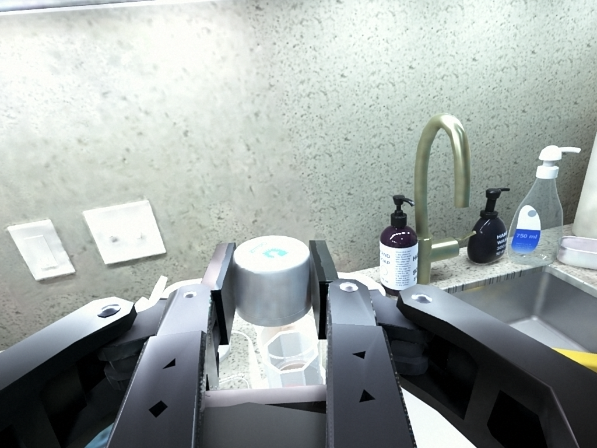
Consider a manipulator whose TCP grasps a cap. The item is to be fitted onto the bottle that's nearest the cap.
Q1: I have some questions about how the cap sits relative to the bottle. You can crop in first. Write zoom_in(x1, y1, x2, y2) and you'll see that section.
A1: zoom_in(150, 180, 390, 420)
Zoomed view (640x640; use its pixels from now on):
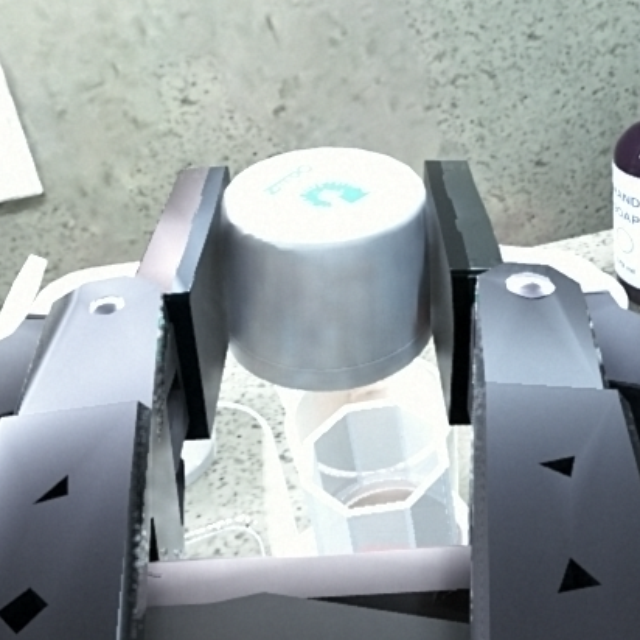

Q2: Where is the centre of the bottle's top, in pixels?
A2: (374, 452)

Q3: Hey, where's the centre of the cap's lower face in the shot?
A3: (330, 320)

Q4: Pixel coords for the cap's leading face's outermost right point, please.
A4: (432, 308)

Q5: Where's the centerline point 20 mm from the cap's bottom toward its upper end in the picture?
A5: (325, 208)

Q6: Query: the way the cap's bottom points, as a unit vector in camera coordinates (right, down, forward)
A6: [0.01, 0.92, 0.39]

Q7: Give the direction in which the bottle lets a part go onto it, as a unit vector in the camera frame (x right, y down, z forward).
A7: [0.12, 0.92, 0.38]

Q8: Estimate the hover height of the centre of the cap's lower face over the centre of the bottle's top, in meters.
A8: 0.032 m

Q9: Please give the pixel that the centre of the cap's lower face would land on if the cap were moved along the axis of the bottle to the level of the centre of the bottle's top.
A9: (359, 473)

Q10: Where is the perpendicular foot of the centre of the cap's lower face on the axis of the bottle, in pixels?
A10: (348, 302)

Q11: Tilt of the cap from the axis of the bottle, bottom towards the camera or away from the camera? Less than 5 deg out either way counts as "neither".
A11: neither

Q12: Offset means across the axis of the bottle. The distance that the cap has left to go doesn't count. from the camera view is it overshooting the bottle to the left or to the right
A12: to the left

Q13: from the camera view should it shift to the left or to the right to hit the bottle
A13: to the right

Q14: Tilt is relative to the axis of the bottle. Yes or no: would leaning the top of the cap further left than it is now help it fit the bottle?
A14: yes

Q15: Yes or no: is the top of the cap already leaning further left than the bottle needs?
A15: no

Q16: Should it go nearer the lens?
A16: No

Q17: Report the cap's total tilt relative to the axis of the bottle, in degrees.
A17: 6.5 deg
